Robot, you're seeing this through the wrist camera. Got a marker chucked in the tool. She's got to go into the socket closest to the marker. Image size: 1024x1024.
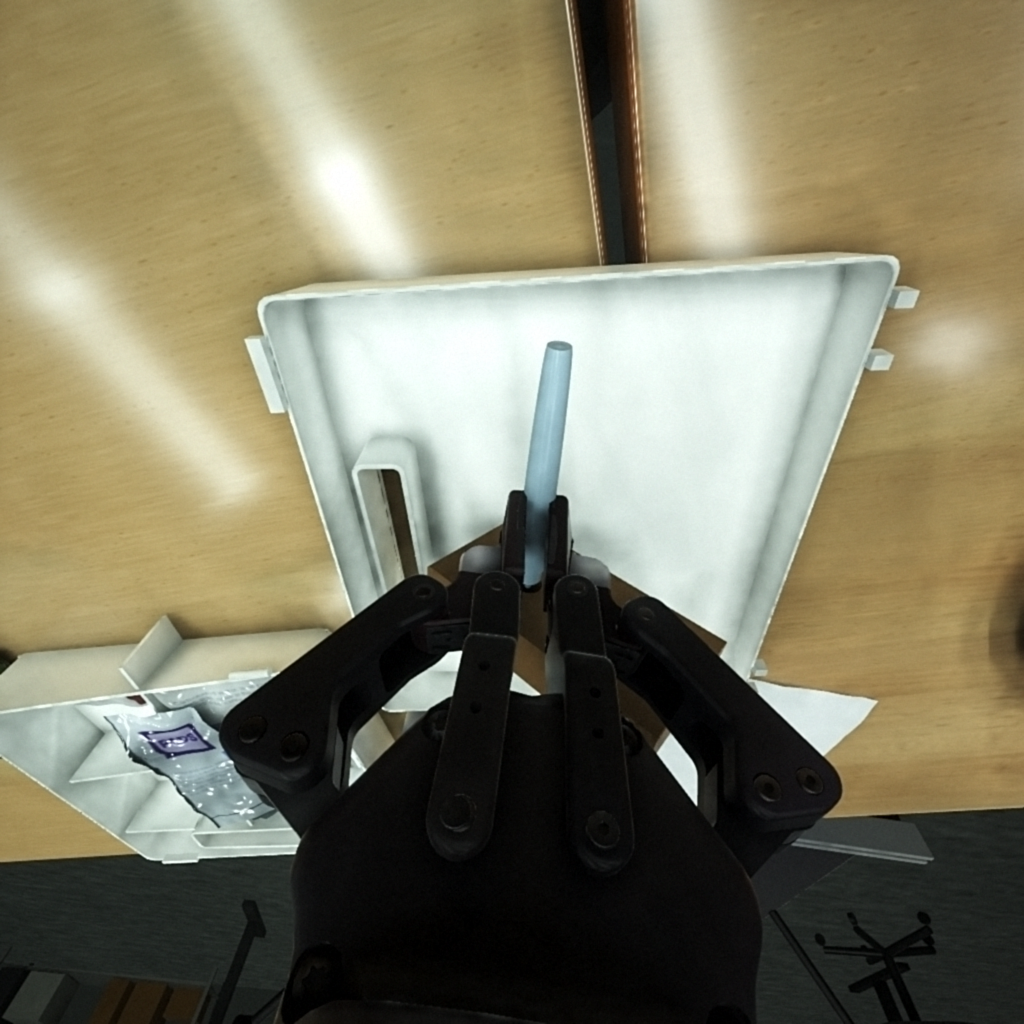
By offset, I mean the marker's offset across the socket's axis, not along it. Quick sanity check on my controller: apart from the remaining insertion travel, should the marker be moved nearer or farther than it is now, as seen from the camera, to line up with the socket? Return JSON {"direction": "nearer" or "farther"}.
{"direction": "farther"}
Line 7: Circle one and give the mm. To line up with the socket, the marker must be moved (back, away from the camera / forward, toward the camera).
Back, away from the camera, 2.1 mm
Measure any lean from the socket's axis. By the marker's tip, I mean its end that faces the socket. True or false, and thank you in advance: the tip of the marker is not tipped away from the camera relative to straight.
False
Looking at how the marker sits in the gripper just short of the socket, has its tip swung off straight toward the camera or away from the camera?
Its tip has swung 6.0° away from the camera.
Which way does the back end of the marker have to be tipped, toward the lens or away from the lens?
Away from the lens
